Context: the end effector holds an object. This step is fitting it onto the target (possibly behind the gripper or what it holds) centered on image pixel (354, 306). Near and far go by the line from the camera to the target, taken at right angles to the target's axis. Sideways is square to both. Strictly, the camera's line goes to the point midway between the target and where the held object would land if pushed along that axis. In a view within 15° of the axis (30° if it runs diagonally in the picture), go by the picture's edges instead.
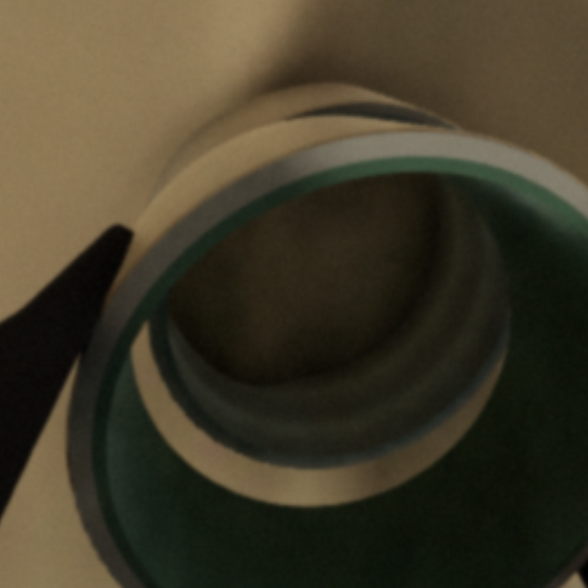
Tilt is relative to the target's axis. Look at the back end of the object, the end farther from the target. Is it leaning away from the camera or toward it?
Toward it
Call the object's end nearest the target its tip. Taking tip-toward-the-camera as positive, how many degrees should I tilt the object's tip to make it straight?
9.0 degrees
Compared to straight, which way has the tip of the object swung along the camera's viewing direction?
Away from the camera
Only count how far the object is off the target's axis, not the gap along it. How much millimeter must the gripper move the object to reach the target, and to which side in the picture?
7.9 mm to the right
